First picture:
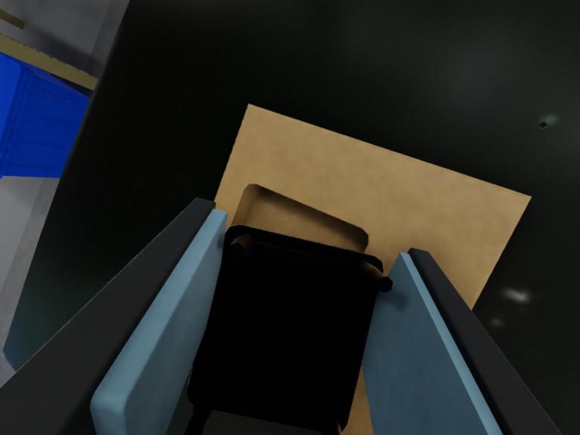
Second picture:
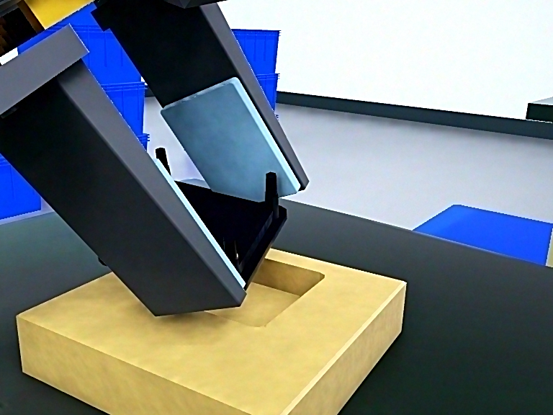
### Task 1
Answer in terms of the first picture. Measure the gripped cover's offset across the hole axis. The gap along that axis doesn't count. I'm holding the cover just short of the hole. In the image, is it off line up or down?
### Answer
down

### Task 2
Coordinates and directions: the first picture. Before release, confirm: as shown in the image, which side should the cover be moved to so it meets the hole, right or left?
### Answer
Left

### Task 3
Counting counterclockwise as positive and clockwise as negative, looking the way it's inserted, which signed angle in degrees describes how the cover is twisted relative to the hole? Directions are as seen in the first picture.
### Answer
9°

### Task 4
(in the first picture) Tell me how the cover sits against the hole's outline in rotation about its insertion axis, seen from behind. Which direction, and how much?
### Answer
Counterclockwise, 9 degrees

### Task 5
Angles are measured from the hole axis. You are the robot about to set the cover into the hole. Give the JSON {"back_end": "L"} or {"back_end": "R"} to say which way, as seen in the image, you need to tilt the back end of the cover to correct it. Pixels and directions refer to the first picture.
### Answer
{"back_end": "L"}

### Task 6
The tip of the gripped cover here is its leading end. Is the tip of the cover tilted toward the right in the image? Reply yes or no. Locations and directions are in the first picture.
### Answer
no
